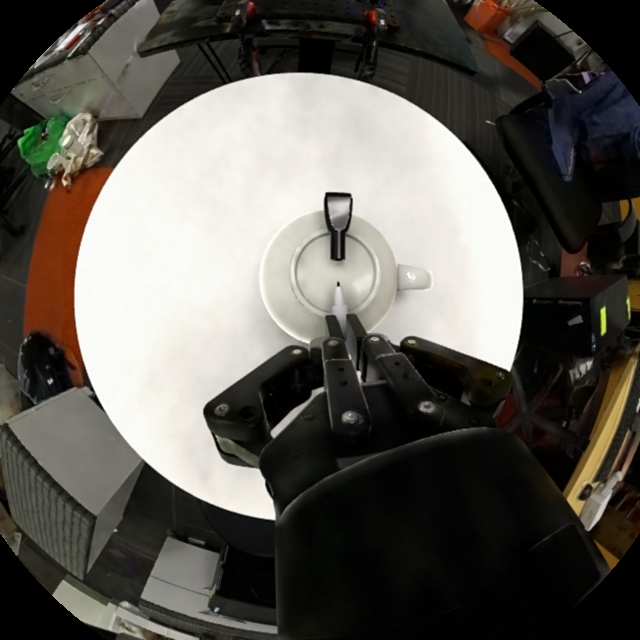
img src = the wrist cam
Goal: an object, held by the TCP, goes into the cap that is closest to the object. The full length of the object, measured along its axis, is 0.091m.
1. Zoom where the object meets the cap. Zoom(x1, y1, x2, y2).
zoom(310, 230, 410, 330)
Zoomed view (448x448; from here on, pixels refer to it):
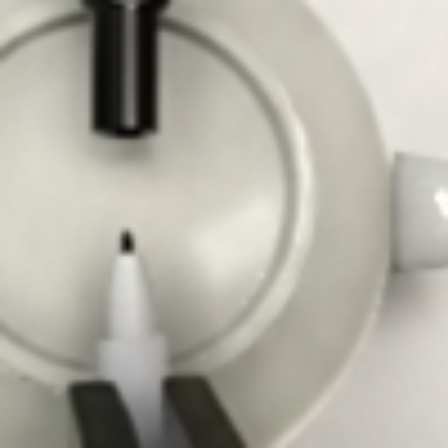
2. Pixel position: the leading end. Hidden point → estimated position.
(125, 226)
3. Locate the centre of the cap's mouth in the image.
(124, 134)
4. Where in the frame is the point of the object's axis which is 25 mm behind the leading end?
(134, 398)
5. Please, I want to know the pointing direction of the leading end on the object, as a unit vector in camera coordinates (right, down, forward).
[-0.06, -0.99, -0.14]
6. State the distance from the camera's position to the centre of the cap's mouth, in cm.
17.6 cm
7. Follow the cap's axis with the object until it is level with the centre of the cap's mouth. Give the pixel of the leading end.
(126, 131)
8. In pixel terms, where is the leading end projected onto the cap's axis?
(124, 227)
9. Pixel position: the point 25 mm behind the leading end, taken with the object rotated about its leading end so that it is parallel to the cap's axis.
(123, 400)
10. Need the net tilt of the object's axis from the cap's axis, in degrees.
5°
